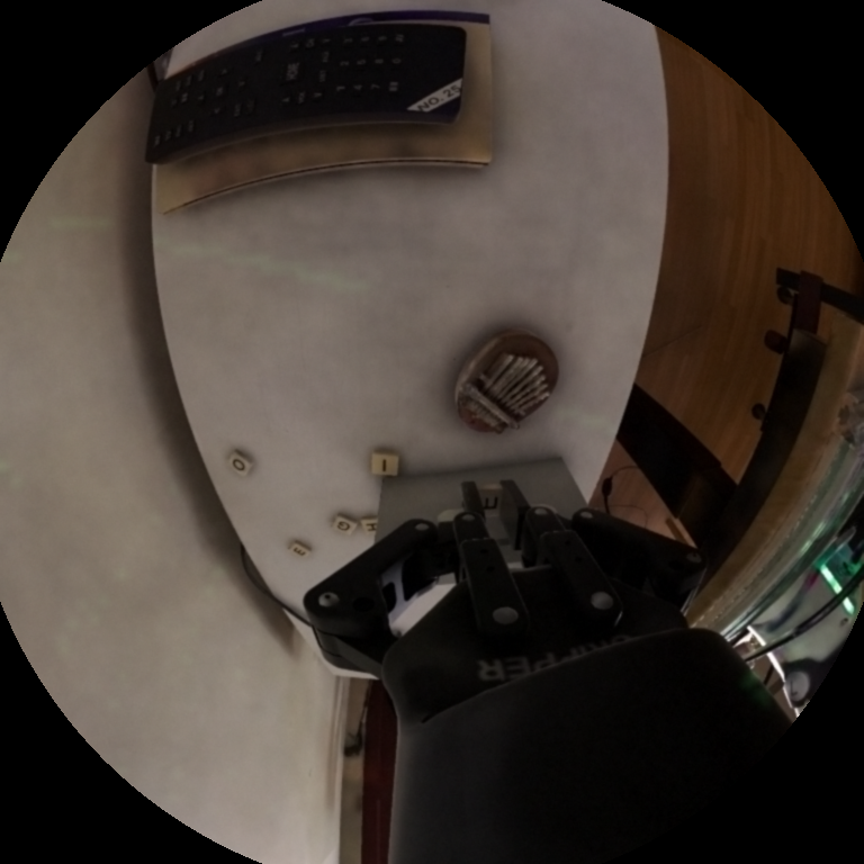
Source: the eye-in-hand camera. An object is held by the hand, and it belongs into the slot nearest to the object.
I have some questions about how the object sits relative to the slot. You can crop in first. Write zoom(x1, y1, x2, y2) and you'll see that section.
zoom(420, 440, 540, 560)
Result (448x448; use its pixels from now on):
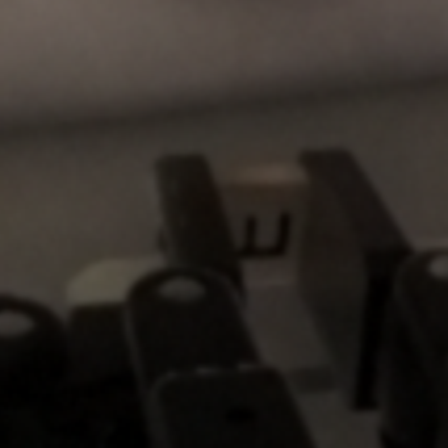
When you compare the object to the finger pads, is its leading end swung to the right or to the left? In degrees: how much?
0 degrees
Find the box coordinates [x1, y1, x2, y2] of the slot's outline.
[249, 358, 375, 401]
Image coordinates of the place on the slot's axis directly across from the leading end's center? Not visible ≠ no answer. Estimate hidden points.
(318, 279)
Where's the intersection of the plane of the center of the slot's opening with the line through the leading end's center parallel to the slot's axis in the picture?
(243, 379)
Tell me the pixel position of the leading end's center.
(241, 279)
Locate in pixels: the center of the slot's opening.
(312, 380)
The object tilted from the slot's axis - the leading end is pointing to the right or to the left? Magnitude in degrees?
left, 5 degrees
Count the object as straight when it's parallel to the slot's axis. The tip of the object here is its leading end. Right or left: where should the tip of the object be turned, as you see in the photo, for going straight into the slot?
right
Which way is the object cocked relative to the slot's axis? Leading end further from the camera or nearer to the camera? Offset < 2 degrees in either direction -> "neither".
nearer
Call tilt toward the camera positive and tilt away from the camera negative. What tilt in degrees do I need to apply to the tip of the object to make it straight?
-7°
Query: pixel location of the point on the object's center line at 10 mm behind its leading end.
(247, 226)
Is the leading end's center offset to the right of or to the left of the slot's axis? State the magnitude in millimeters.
left, 11.3 mm
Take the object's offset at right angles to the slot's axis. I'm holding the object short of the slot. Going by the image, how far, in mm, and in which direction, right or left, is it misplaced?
11.3 mm, left
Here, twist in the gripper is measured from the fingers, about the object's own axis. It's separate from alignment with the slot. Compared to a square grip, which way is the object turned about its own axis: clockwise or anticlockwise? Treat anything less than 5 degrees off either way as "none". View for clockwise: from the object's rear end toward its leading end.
none
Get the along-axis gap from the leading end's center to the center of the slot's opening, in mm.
24.5 mm
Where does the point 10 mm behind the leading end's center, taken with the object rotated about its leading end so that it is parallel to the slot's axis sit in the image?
(241, 232)
